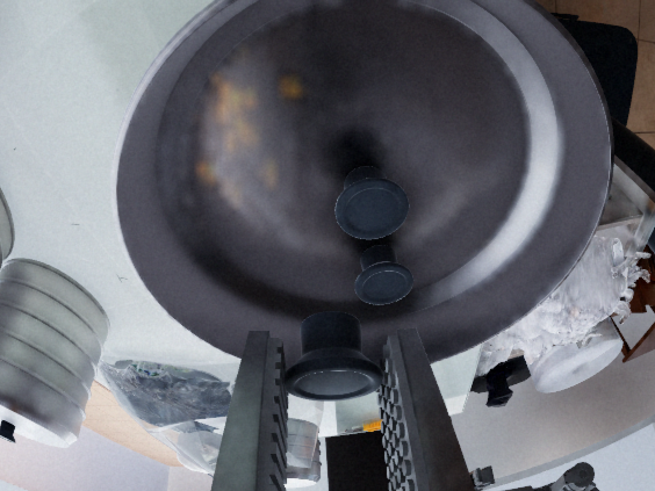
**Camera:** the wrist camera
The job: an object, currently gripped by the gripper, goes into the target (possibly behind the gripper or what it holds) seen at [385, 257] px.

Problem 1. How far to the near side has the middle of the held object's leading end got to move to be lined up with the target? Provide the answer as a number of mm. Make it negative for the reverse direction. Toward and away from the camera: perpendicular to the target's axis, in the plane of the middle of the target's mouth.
5

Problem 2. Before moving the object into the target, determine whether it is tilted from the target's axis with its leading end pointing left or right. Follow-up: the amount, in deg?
2° right

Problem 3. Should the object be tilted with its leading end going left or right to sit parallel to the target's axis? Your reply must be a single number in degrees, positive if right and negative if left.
-2
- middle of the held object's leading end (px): x=330, y=327
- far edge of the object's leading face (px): x=335, y=341
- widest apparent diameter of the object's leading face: 61 px
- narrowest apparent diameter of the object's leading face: 31 px
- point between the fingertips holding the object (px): x=333, y=371
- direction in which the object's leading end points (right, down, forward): [-0.05, -0.78, 0.62]
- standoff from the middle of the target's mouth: 18 mm
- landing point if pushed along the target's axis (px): x=326, y=277
